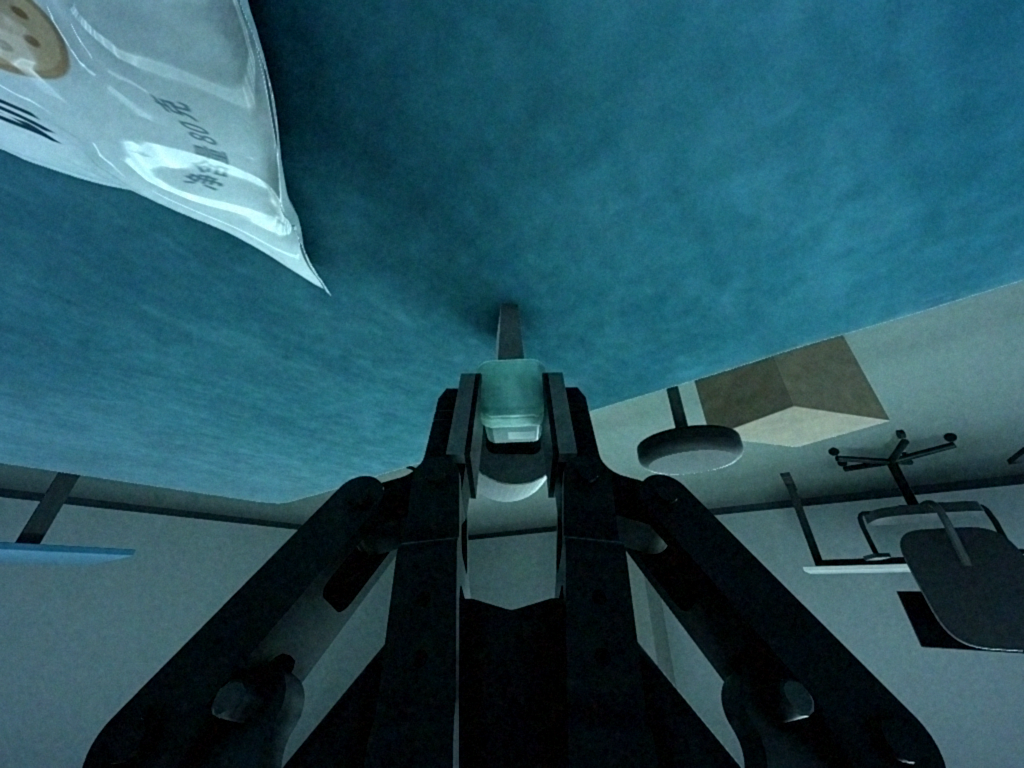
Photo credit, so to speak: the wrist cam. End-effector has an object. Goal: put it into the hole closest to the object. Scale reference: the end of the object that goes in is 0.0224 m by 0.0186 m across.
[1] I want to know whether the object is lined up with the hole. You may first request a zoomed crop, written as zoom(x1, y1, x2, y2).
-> zoom(450, 370, 570, 490)
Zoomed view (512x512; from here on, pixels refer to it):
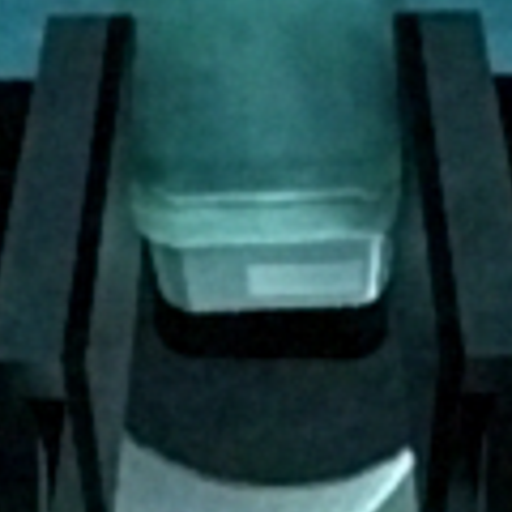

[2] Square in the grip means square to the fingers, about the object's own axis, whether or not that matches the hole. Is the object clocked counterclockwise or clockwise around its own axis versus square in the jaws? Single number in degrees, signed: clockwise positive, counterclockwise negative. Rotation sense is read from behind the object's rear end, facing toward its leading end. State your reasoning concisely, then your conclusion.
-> Across its leading end, its midline runs from (160, 228) to (384, 218)
Square in the fingers, that would run from (160, 225) to (384, 221)
So it's rolled about 2° counterclockwise
Answer: -2

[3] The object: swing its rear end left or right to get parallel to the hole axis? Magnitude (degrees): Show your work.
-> Leading end at (272, 223)
30 mm back along its center line: (262, 77)
If it were straight, that would be at (315, 80)
The difference has a component of 51.6 px left
At about 12.03 px/mm, that's 51.6 / 12.03 = 4.3 mm
Its rear end leans asin(4.3 / 30) = 8° that way, so its leading end points right
Answer: 8° right

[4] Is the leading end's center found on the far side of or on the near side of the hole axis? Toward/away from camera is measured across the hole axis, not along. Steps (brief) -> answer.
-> Leading end at (272, 223), hole at (270, 263)
Gap along the axis ≈ 16.8 mm
Pushed straight in, it lands at (253, 284)
Its miss has a component of 25.7 px to the near side
Scale that way ≈ 8.5 px/mm
Offset = 25.7 / 8.5 = 3.0 mm
Answer: near side

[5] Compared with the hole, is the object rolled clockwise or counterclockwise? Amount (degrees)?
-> 0°
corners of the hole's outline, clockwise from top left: (155, 170), (378, 176), (391, 359), (154, 356)
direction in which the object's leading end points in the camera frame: [0.03, 0.50, 0.87]
